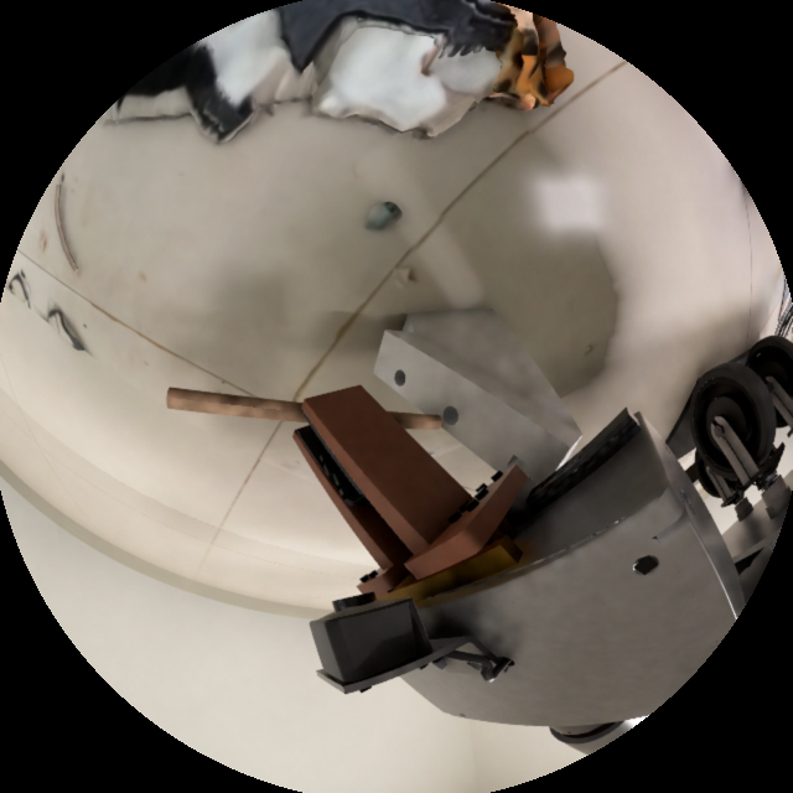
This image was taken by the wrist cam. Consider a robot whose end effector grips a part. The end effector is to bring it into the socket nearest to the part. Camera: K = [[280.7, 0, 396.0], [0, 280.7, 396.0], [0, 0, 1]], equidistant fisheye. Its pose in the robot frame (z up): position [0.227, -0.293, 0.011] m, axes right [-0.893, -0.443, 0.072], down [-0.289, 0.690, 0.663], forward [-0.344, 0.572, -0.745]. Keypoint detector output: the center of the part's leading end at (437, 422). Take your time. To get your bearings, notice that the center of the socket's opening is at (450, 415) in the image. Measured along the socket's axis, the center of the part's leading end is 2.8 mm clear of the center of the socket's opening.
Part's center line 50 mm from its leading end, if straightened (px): (349, 441)
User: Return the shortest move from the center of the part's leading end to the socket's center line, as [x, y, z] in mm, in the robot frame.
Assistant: [-1.0, -6.6, 1.7]
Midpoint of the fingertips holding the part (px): (327, 412)
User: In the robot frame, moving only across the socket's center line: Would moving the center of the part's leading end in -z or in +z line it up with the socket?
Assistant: +z
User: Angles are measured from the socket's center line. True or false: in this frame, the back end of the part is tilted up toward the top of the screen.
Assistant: True
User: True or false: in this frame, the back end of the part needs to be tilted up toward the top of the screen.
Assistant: False
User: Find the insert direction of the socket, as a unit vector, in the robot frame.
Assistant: [-0.87, 0.00, -0.50]
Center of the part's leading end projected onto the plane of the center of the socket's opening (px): (441, 421)
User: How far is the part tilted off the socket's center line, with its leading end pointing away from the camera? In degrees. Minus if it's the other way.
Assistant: -8
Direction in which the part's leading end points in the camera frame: [0.85, 0.10, 0.52]
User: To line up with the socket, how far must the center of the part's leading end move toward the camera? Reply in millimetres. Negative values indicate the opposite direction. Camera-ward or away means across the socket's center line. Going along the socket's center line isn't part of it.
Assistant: +7
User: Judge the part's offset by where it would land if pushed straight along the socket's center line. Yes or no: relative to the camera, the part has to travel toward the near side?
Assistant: Yes
